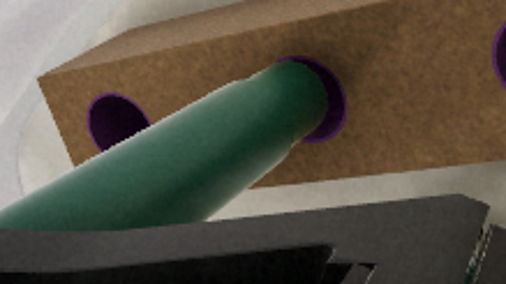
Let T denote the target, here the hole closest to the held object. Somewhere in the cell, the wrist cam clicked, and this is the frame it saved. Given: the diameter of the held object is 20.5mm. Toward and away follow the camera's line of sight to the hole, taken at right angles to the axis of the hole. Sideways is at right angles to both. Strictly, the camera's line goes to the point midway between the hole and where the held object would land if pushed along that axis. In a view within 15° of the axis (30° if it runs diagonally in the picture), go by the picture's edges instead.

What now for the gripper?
Swing the held object's tail end 4 degrees down in the image and 4 degrees away from the camera, pivoting on its leading end. Shift the held object 0.0022 m down in the image. Then push it straight in.
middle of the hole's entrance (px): [303, 99]
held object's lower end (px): [292, 97]
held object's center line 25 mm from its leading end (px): [240, 132]
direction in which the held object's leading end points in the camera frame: [0.40, -0.25, 0.88]
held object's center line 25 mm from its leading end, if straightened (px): [240, 143]
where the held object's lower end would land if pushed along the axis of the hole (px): [298, 92]
